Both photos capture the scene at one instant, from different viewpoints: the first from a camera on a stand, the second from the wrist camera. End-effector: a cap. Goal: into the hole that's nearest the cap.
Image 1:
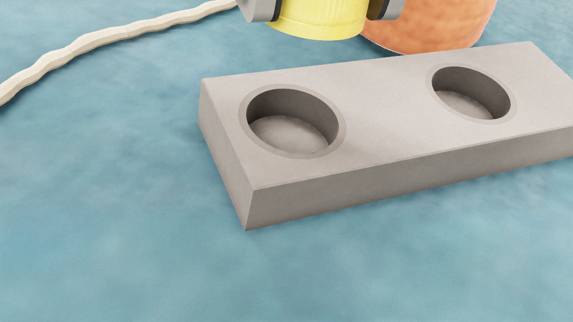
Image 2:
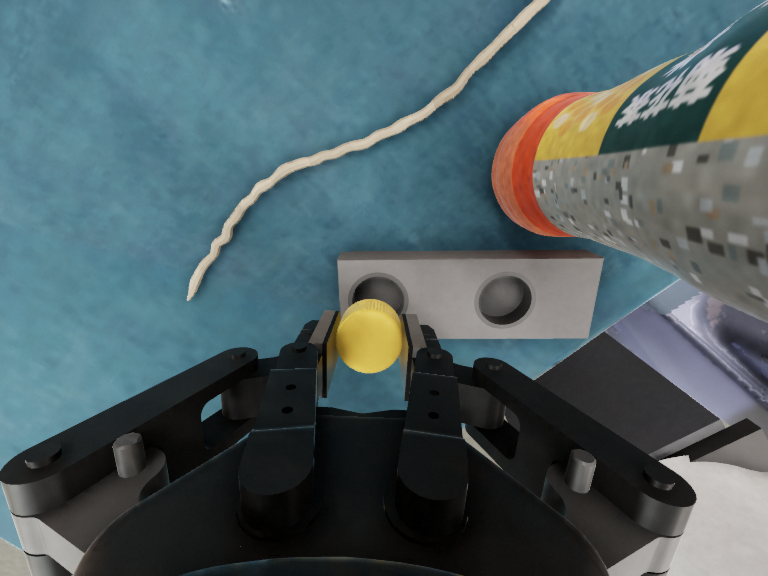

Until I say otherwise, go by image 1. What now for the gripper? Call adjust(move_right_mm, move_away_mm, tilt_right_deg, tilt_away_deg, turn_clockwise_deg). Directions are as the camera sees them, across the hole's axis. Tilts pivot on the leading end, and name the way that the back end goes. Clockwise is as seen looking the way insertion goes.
adjust(2.3, 0.8, 4, -9, 0)
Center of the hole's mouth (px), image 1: (292, 119)
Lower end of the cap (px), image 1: (310, 16)
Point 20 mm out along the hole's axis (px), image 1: (305, 69)
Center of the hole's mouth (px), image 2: (378, 301)
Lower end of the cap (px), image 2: (370, 329)
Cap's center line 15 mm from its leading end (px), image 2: (369, 338)
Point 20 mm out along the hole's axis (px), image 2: (376, 315)
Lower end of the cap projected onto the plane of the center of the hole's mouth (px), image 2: (374, 300)
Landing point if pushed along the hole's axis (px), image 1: (285, 119)
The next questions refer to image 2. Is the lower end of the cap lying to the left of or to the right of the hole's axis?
Left
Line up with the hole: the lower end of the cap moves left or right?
Right
